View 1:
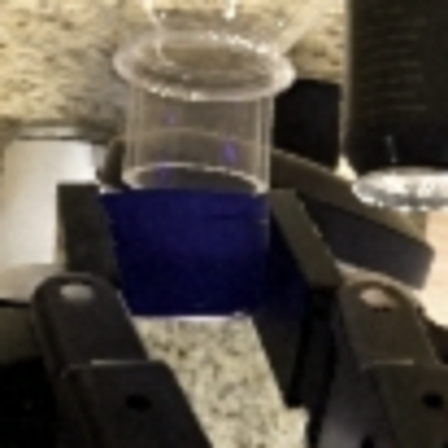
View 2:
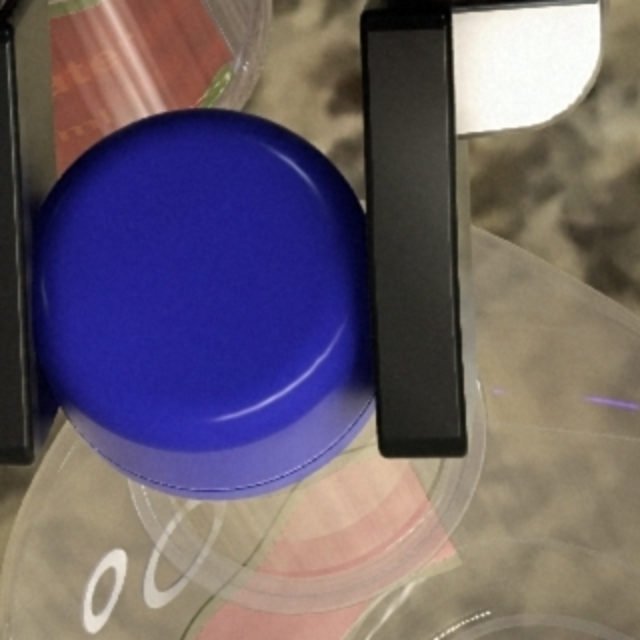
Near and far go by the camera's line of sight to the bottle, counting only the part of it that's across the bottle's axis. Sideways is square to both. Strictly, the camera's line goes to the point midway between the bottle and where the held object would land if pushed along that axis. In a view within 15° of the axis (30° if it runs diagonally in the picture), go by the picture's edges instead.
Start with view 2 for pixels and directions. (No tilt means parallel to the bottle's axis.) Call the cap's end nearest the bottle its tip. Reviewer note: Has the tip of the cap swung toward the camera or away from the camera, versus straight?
The tip has swung 8° away from the camera.
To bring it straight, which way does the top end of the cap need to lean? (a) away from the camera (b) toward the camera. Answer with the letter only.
a
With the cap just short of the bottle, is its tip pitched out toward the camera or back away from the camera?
Back away from the camera
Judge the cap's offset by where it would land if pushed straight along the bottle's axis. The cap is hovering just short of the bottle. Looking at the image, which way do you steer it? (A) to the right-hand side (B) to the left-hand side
A
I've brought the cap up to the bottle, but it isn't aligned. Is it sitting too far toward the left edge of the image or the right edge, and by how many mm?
The left edge, 1 mm
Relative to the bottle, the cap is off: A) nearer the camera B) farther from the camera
B
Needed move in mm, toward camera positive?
3 mm
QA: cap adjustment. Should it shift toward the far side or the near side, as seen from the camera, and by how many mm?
Near side, 3 mm
